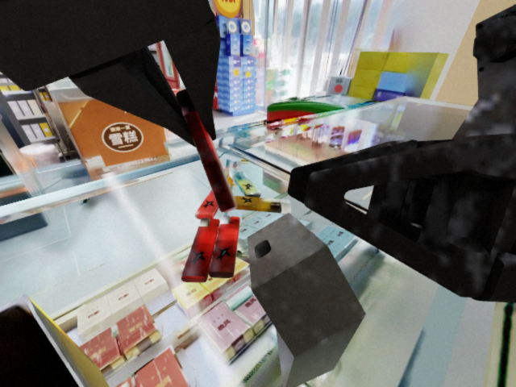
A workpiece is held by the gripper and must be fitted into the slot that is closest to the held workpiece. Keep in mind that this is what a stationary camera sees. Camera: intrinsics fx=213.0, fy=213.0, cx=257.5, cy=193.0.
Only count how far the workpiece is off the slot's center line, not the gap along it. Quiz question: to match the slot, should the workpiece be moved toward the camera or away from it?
Toward it
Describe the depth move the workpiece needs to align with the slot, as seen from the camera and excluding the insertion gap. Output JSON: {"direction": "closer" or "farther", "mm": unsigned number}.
{"direction": "closer", "mm": 5.4}
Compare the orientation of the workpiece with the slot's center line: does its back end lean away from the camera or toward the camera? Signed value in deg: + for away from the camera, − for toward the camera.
+10.6
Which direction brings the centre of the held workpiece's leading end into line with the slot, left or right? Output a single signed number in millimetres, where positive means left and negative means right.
-4.9
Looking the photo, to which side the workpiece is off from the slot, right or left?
Left
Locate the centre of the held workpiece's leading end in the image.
[230, 210]
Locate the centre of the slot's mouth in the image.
[262, 248]
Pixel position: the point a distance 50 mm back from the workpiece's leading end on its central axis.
[203, 140]
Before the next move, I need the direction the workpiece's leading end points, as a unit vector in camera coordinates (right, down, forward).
[0.37, 0.93, -0.08]
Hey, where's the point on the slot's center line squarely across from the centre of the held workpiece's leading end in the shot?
[237, 207]
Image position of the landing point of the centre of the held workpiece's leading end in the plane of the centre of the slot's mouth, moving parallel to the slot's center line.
[254, 250]
